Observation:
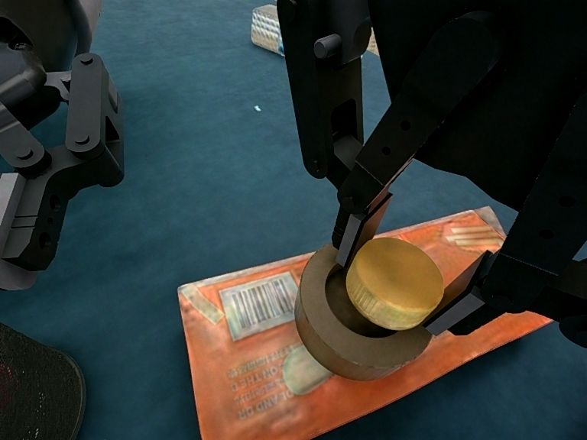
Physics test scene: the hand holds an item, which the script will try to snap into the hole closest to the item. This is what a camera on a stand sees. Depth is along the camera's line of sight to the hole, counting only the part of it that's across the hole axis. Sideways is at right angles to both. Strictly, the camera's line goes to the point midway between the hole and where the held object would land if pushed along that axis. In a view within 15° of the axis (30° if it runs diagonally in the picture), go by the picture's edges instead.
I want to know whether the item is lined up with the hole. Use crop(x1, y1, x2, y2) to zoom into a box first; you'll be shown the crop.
crop(270, 240, 470, 440)
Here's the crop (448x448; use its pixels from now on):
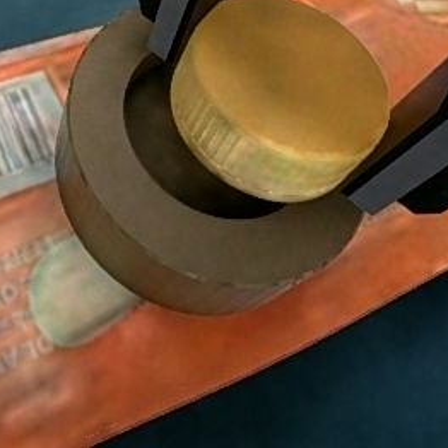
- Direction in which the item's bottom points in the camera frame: [-0.12, 0.69, 0.72]
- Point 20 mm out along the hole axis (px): (249, 74)
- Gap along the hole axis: 3 mm
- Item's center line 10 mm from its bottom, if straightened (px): (278, 89)
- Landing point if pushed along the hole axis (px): (255, 118)

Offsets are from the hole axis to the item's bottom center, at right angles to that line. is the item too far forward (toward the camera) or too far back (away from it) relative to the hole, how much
too far back, 6 mm

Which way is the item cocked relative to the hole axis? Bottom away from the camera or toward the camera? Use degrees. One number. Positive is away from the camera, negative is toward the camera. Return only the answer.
-4

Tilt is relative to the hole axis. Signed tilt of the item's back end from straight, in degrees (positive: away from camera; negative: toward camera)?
+4°
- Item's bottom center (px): (261, 111)
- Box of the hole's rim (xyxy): [123, 37, 314, 219]
